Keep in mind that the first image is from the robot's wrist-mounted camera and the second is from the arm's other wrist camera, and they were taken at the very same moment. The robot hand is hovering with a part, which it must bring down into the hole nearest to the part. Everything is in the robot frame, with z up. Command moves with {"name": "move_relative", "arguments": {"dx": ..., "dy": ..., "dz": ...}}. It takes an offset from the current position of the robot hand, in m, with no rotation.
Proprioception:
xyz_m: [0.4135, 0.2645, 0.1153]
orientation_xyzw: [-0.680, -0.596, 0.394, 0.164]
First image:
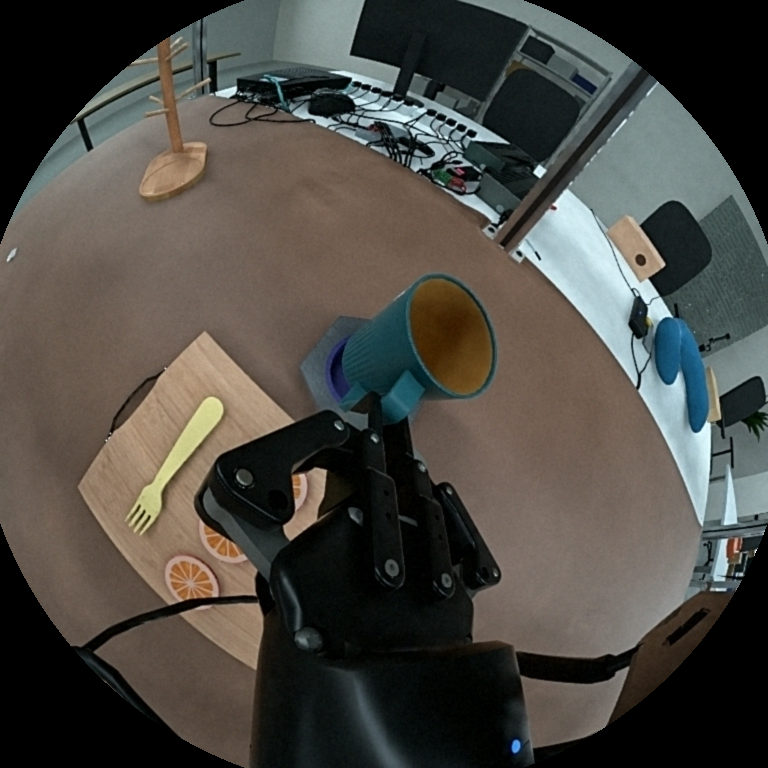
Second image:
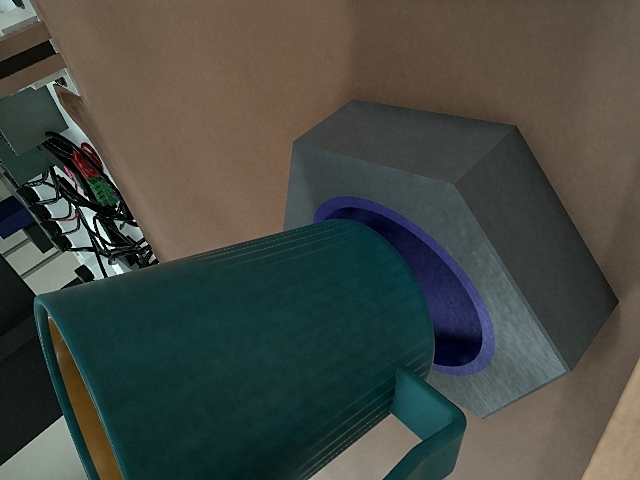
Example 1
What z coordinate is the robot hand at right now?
0.1153
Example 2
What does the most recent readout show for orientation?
[-0.680, -0.596, 0.394, 0.164]
